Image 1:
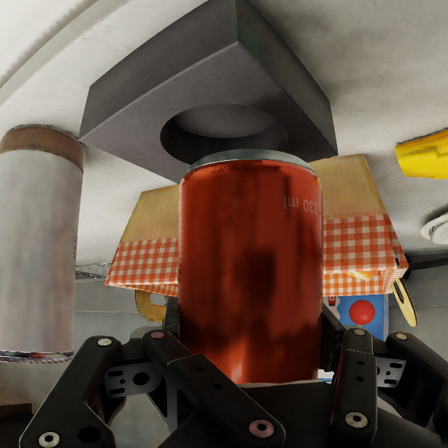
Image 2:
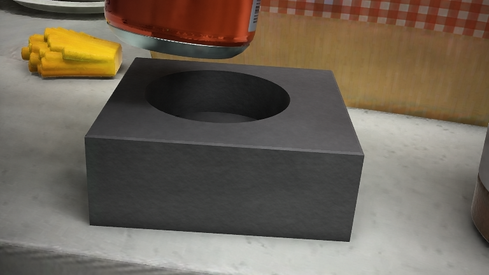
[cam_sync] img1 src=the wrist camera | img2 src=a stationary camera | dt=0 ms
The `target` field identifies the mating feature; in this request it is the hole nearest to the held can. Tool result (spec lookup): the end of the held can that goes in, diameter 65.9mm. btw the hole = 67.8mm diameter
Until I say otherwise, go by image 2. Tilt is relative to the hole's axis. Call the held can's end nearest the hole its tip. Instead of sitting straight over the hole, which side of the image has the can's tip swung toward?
Left
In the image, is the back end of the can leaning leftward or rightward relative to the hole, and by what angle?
Rightward, 6°
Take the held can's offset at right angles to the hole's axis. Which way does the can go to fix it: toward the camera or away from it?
Away from the camera, 2.1 mm.
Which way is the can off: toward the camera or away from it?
Toward the camera, 2.1 mm.
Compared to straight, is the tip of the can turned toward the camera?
Yes
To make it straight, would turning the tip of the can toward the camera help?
No
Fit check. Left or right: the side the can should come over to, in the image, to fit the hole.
Right
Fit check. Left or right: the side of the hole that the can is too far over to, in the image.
Left
